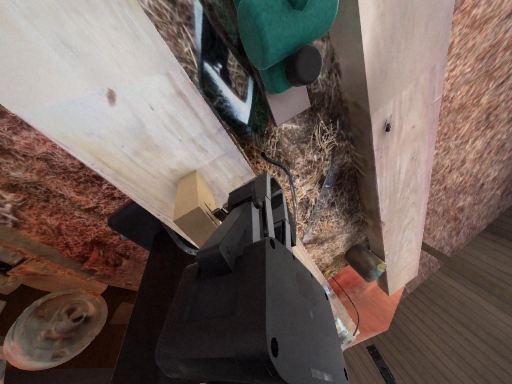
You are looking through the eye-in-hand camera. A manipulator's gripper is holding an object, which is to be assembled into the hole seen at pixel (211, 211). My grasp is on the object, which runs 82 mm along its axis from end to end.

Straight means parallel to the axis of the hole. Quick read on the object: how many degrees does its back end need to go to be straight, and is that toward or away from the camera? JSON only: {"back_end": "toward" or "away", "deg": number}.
{"back_end": "away", "deg": 21}

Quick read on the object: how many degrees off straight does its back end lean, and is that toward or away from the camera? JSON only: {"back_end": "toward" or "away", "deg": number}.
{"back_end": "toward", "deg": 21}

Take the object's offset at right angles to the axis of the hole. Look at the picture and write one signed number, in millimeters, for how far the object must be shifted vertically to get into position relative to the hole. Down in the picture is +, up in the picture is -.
-12 mm

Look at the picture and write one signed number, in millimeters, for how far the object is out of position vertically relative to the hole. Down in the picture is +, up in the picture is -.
+12 mm
